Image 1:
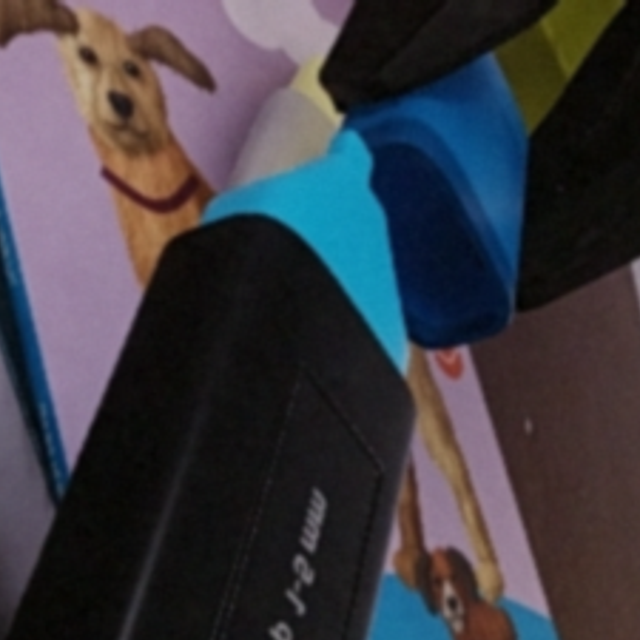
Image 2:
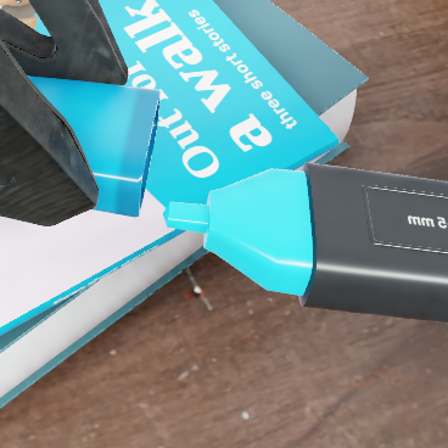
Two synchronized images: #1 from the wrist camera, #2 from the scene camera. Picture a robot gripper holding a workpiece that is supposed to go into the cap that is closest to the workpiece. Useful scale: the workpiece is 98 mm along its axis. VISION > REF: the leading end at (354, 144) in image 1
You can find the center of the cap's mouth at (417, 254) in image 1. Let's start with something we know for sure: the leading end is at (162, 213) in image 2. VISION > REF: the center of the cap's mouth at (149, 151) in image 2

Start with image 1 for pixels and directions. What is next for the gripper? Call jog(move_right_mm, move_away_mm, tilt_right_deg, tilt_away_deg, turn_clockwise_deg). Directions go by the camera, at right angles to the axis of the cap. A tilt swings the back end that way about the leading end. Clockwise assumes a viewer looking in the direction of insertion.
jog(8.9, 14.2, 0, -6, 0)
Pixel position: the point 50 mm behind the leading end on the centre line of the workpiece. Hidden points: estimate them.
(216, 595)
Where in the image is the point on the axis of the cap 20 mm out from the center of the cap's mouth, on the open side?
(386, 384)
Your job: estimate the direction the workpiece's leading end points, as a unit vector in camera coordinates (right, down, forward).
[0.29, -0.81, 0.51]
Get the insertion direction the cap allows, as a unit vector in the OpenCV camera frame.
[0.29, -0.76, 0.58]
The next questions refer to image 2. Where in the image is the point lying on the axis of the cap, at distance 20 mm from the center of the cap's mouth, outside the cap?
(253, 166)
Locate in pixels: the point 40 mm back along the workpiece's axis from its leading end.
(383, 241)
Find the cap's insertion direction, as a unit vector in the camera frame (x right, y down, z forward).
[-0.99, -0.14, 0.02]
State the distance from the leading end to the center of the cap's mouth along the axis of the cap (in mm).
5 mm
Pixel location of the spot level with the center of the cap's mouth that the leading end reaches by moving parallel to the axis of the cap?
(136, 209)
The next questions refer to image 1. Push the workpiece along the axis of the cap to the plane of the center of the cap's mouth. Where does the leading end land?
(363, 118)
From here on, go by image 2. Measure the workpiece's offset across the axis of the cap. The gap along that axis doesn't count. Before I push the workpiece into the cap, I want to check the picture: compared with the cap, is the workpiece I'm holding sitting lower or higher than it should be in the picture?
lower
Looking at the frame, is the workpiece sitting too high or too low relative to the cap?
Too low
